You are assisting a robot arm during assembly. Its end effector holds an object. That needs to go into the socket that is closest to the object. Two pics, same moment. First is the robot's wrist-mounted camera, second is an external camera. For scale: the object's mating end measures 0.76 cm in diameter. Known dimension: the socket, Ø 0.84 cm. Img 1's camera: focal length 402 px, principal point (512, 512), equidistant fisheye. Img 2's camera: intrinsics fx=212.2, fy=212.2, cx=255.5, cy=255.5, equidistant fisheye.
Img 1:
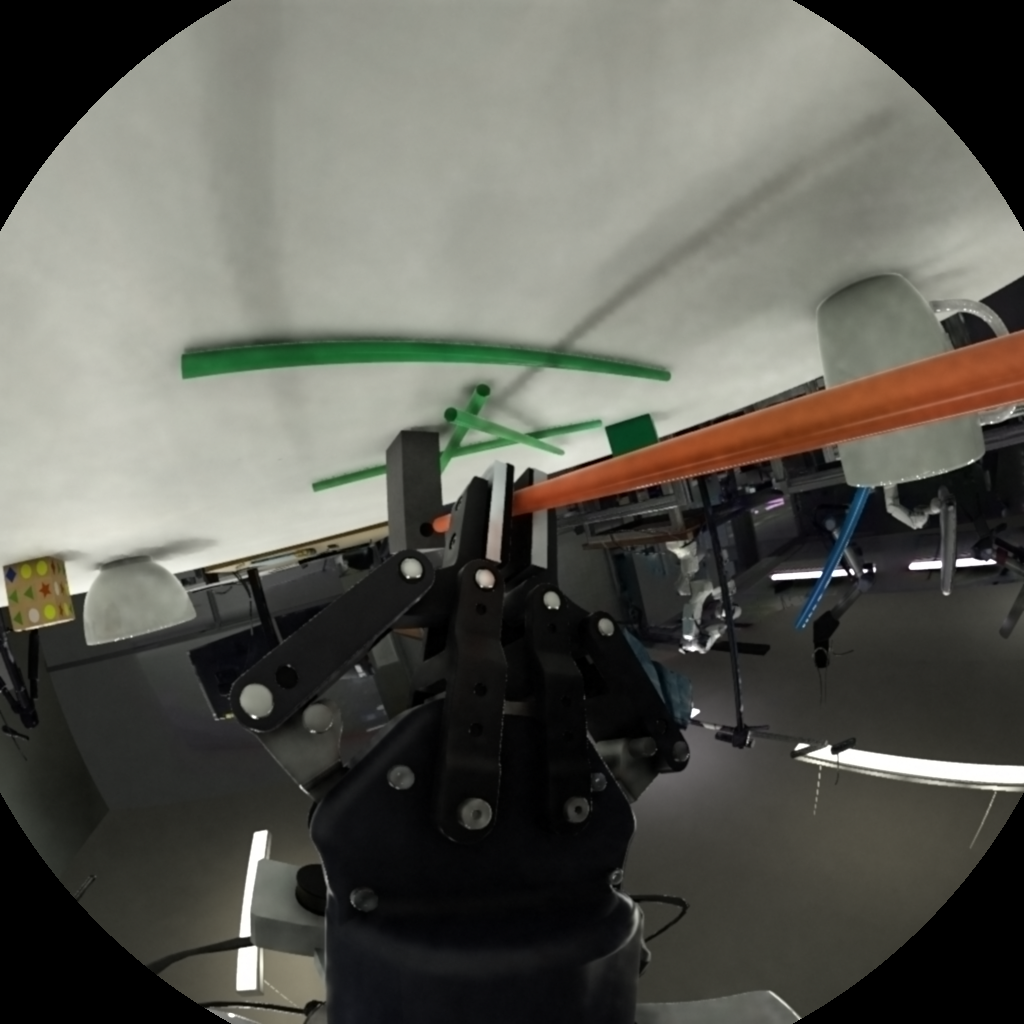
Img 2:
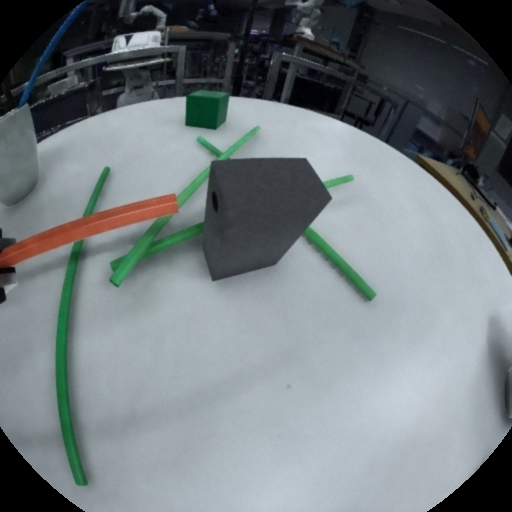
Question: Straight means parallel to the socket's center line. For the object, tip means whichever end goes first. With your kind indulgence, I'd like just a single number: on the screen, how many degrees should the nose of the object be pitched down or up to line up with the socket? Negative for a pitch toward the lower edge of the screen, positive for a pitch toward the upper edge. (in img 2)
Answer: -2°
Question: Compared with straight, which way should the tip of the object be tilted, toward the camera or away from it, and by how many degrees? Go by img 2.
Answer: Toward the camera, 5°
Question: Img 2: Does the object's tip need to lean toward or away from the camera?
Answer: It needs to lean toward the camera.
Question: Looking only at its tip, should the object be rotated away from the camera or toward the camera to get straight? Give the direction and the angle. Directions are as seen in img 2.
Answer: Toward the camera, 5°
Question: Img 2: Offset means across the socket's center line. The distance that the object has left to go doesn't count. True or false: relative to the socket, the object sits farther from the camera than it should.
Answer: True
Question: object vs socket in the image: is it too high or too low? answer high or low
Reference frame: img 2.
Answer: high
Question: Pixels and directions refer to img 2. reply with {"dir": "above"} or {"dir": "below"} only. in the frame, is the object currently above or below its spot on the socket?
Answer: {"dir": "above"}
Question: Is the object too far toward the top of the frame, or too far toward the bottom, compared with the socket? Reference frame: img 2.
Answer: Too far toward the top
